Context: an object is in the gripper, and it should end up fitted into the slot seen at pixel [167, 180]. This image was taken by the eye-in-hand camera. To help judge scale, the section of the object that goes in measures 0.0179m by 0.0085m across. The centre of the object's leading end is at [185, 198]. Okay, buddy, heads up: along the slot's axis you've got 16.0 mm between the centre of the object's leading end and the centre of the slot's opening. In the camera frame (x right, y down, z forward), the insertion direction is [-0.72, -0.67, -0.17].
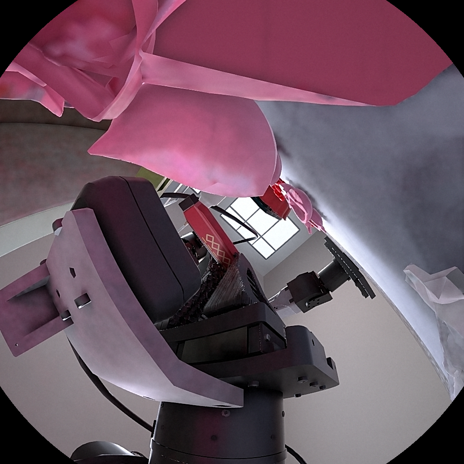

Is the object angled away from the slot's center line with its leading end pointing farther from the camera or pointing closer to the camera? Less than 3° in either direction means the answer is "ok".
closer

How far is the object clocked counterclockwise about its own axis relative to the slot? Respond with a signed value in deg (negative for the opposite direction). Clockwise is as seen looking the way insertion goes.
20

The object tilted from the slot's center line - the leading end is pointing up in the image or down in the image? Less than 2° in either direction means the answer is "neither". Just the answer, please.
up

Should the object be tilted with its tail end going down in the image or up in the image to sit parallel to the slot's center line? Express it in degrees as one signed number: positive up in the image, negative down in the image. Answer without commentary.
12

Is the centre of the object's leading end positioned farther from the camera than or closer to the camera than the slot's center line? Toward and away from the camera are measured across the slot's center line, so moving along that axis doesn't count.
farther

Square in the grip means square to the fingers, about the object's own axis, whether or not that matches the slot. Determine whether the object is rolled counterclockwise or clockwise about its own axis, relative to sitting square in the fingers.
counterclockwise

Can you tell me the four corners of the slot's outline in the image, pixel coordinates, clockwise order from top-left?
[172, 170], [178, 169], [162, 190], [156, 192]

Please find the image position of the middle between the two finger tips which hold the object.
[233, 263]

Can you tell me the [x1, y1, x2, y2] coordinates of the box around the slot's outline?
[156, 169, 178, 192]

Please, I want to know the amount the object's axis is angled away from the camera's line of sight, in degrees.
89°

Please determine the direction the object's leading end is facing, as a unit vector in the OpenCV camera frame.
[-0.55, -0.79, -0.27]

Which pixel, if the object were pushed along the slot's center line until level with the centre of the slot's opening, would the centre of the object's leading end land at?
[170, 183]
